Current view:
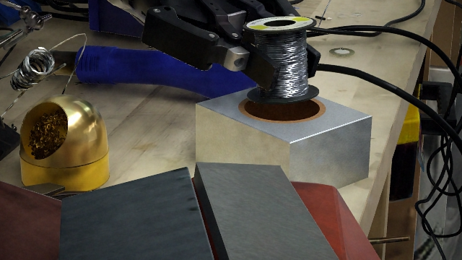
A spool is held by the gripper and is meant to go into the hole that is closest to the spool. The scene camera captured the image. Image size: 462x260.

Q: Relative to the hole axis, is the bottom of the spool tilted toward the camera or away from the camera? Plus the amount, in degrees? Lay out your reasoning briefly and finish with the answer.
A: If it were straight, the spool would be seen about 70° from end-on
It's seen about 75° from end-on
Its top leans 75 - 70 = 5° away from the camera, so its bottom points toward the camera
Answer: 5 deg toward

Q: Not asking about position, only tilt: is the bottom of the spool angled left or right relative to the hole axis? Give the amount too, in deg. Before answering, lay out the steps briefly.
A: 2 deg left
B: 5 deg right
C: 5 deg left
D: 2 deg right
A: Bottom at [283, 94]
50 mm back along its center line: [279, 30]
If it were straight, that would be at [284, 31]
The difference has a component of 5.7 px left
At about 1.34 px/mm, that's 5.7 / 1.34 = 4.3 mm
Its top leans asin(4.3 / 50) = 5° that way, so its bottom points right
Answer: B

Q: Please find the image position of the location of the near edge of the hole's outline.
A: [281, 121]

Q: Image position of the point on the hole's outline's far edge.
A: [282, 94]

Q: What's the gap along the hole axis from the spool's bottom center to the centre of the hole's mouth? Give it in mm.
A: 10.7 mm

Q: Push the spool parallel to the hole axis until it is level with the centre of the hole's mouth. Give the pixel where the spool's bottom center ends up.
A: [282, 107]
